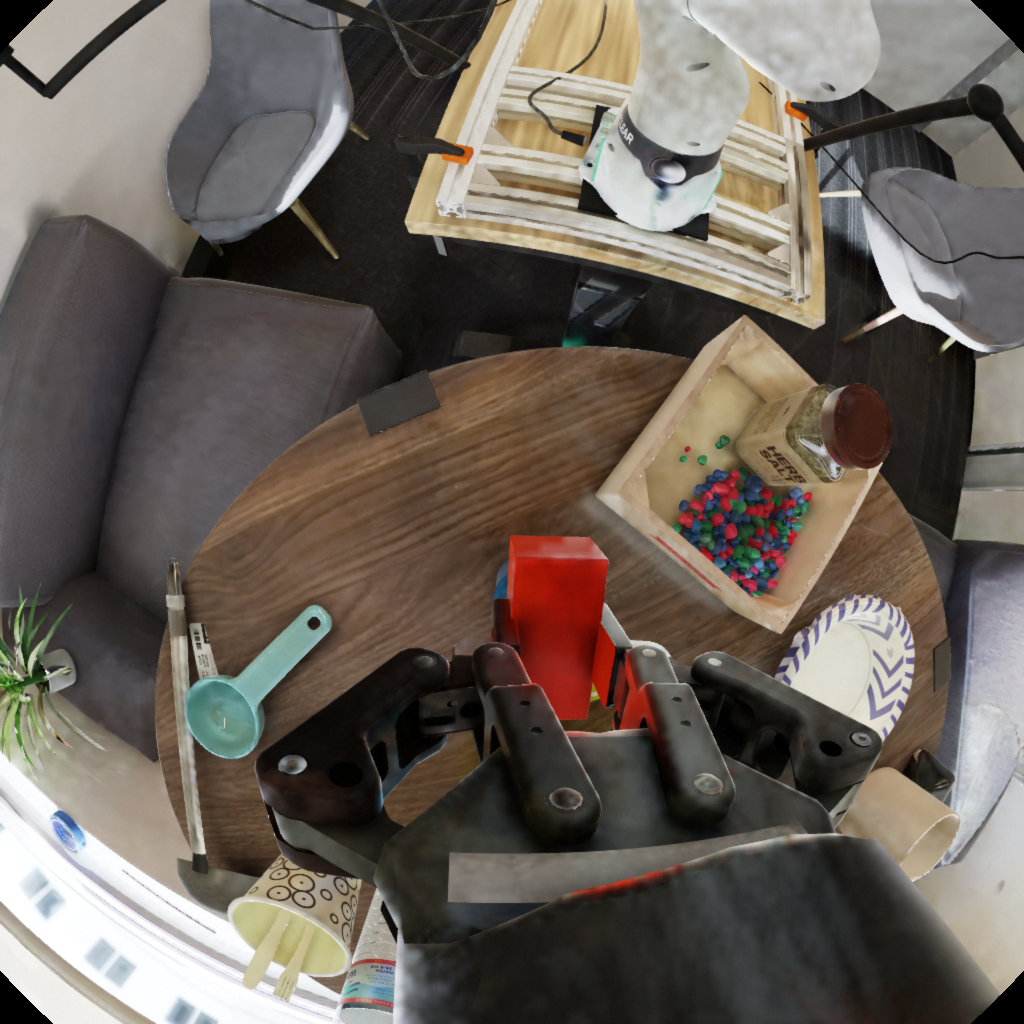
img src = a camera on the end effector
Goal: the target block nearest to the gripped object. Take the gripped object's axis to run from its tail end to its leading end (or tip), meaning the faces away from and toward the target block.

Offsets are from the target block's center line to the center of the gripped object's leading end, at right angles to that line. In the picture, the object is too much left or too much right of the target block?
Too much right
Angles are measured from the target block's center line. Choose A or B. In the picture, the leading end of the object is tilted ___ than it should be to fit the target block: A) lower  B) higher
B
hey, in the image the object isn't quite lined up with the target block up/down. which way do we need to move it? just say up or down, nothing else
down
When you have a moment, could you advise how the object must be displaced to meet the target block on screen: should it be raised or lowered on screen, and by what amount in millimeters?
Lowered, 8.4 mm
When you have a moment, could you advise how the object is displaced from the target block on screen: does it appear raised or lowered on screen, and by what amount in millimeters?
Raised, 8.4 mm
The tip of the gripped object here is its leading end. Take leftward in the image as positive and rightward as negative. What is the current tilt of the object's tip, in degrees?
4°
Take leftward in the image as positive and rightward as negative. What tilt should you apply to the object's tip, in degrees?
-4°
